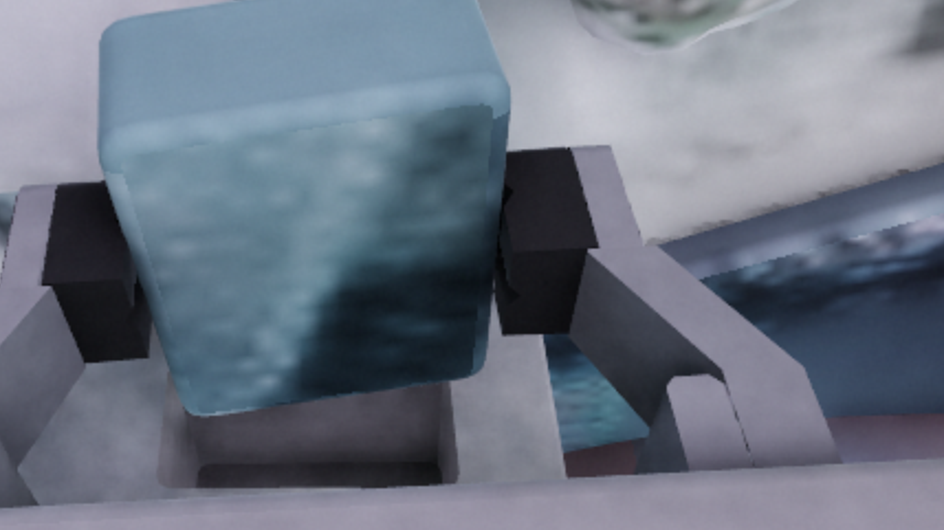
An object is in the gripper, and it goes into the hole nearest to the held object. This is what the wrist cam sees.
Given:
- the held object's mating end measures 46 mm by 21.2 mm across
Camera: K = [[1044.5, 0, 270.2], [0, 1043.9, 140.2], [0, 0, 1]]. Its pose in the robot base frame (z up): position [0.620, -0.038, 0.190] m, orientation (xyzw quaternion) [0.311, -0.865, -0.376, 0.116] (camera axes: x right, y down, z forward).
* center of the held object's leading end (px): (326, 342)
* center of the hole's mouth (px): (306, 420)
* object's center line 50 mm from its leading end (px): (296, 122)
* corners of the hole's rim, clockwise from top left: (168, 362), (448, 357), (460, 486), (154, 488)
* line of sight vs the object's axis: 32 deg
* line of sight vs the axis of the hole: 29 deg
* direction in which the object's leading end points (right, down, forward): [0.11, 0.67, 0.73]
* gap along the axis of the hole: 15 mm
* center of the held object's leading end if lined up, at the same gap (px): (300, 370)
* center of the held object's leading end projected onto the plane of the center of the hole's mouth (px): (330, 393)
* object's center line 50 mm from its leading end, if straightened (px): (306, 115)
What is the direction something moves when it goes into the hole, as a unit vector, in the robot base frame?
[-0.69, 0.72, 0.00]
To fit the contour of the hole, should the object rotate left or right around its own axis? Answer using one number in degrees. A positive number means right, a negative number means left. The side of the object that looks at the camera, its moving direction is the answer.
-8
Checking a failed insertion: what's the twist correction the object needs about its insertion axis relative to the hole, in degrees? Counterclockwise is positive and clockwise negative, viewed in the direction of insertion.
-8°
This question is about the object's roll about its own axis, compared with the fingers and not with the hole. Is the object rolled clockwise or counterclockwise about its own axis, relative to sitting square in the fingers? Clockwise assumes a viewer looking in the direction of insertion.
counterclockwise
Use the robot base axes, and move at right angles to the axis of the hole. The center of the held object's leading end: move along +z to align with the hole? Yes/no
yes
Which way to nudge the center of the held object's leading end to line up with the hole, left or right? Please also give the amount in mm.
left, 4 mm
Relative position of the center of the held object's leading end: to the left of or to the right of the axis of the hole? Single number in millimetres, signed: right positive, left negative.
4
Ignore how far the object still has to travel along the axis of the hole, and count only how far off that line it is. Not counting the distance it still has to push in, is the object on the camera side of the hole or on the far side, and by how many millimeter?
On the far side, 5 mm.
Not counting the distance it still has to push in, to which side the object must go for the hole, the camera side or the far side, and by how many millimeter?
To the camera side, 5 mm.
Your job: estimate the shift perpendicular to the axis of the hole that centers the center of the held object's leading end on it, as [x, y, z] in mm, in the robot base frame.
[2.9, 2.8, 4.9]
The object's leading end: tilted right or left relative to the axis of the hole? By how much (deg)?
right, 1 deg
